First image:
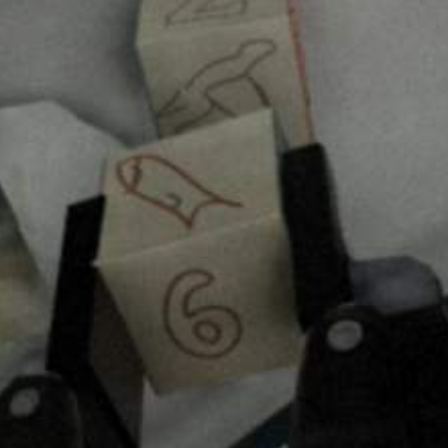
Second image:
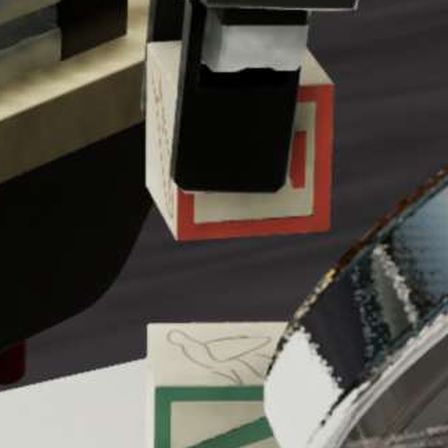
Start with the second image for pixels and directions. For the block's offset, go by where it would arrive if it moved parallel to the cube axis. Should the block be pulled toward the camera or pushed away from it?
pushed

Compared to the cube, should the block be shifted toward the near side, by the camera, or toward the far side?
Toward the far side, 2 mm.

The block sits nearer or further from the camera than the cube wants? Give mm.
Nearer, 2 mm.

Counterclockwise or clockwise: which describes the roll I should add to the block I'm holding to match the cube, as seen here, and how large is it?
Clockwise, 9°.

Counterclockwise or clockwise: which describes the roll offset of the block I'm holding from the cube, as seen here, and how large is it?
Counterclockwise, 9°.

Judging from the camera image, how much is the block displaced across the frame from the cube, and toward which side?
1 mm toward the right
